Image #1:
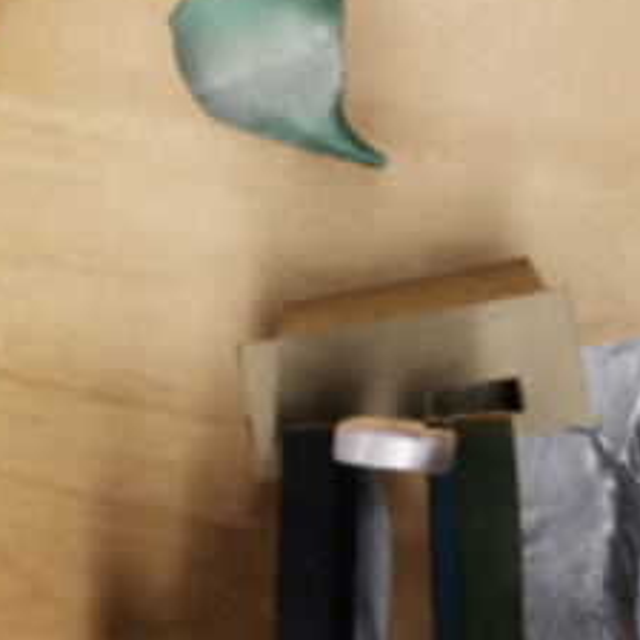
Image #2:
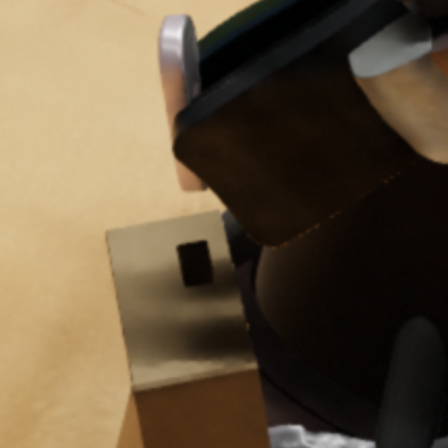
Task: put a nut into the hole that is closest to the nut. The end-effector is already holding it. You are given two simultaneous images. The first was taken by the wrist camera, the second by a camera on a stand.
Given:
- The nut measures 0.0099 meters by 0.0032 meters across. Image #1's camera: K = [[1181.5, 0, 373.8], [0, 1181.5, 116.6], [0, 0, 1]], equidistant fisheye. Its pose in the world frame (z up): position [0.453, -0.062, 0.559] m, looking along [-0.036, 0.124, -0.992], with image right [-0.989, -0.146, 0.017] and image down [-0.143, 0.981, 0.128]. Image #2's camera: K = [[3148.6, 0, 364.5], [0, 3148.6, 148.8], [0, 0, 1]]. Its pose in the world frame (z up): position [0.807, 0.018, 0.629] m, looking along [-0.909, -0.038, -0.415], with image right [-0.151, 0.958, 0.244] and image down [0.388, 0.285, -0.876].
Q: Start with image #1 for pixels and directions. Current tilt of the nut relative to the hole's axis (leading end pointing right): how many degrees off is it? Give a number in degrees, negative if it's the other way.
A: 0

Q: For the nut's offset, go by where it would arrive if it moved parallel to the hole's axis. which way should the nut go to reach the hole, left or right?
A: right

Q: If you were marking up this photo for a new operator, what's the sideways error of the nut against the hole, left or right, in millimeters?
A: Left, 6.7 mm

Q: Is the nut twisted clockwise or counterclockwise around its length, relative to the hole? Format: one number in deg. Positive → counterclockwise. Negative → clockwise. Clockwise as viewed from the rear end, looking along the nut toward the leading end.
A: -16

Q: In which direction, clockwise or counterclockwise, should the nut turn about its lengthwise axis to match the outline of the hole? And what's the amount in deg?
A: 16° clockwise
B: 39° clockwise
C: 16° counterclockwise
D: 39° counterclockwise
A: C

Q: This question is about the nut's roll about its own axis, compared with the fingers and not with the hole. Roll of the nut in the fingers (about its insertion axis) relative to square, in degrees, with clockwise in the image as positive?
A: 10°

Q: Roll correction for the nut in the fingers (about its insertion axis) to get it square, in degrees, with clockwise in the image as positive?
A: -10°

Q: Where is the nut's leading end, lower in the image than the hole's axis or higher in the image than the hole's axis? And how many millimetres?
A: Lower, 3.1 mm

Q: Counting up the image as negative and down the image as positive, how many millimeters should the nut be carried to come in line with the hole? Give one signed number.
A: -3.1 mm
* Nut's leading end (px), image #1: x=407, y=436
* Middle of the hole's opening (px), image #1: x=475, y=403
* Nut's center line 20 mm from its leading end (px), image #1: x=393, y=447
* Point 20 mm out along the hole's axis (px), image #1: x=474, y=405
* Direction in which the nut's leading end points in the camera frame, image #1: [0.09, 0.22, 0.97]
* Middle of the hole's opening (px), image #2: x=195, y=263
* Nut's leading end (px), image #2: x=199, y=183
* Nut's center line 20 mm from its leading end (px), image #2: x=177, y=49
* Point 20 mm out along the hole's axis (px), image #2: x=173, y=136
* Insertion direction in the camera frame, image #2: [0.12, 0.85, 0.51]
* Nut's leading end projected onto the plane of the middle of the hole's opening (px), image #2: x=216, y=288
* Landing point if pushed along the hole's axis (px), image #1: x=416, y=431

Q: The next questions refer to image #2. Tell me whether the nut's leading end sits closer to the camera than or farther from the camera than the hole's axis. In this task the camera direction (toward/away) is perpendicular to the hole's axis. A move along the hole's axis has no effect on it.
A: Closer

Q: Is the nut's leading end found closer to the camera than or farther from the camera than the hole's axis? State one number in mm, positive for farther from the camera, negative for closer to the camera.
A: -7.0
